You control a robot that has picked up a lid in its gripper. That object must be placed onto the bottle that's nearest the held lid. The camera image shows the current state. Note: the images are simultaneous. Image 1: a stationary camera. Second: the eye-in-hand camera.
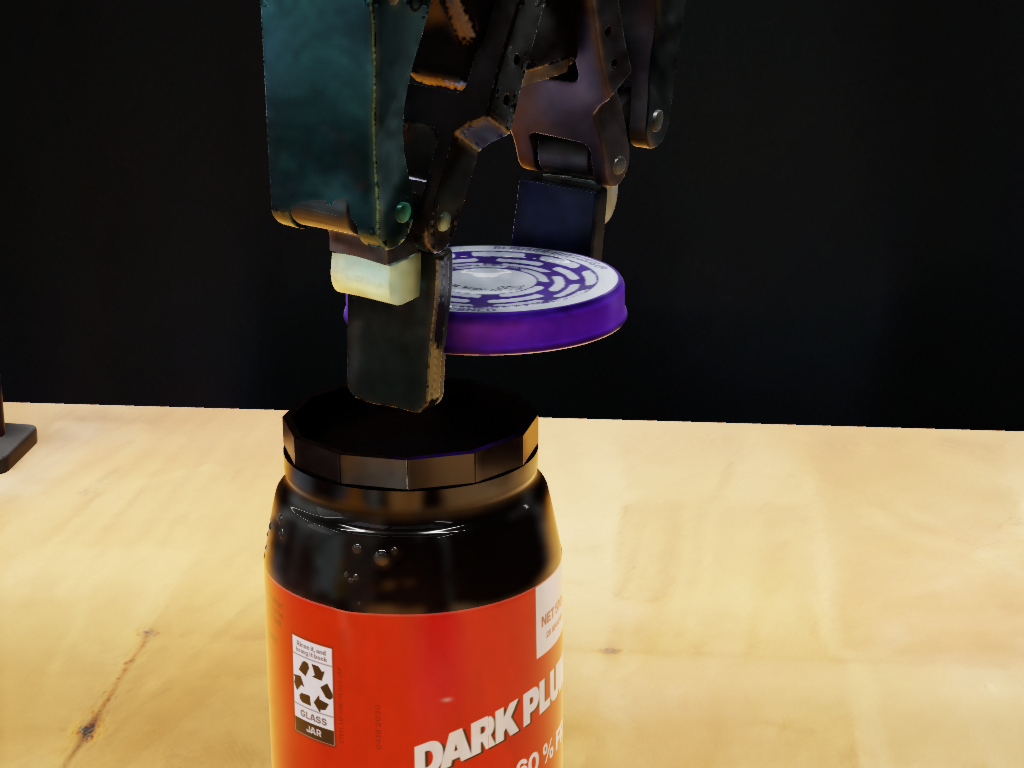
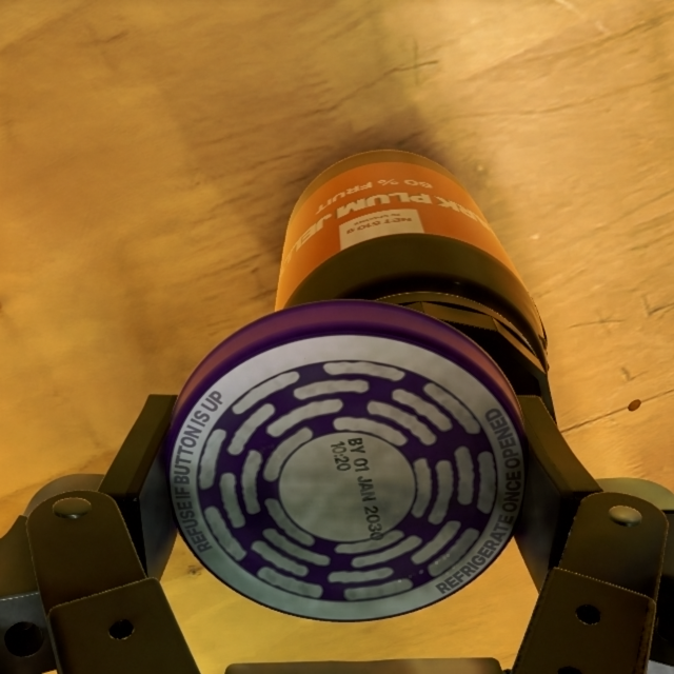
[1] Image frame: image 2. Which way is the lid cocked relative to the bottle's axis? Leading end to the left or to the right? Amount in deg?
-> 1° right
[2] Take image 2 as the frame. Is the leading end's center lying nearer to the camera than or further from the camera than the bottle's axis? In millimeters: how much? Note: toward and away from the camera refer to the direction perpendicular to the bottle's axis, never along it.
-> 12.1 mm nearer
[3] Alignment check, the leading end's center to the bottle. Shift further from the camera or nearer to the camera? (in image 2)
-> Further
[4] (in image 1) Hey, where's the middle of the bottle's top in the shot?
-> [411, 414]
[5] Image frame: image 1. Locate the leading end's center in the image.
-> [485, 315]
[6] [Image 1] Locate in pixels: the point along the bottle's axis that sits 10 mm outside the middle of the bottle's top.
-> [411, 374]
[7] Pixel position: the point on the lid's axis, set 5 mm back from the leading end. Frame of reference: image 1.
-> [485, 294]
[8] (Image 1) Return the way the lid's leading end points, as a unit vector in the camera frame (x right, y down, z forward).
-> [0.00, 0.95, 0.30]
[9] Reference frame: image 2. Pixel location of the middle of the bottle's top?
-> [421, 438]
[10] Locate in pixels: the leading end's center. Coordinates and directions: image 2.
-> [346, 460]
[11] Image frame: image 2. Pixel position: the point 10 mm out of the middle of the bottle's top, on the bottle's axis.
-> [427, 466]
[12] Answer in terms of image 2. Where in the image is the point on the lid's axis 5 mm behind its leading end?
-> [346, 477]
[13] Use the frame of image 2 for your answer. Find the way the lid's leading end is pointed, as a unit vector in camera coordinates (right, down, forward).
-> [0.00, -0.45, 0.89]
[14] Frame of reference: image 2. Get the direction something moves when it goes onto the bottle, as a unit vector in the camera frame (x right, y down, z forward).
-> [-0.01, -0.45, 0.89]
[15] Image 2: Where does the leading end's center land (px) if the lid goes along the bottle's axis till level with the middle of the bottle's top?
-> [344, 400]
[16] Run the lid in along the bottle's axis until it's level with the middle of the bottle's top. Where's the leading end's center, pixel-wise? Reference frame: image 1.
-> [486, 401]
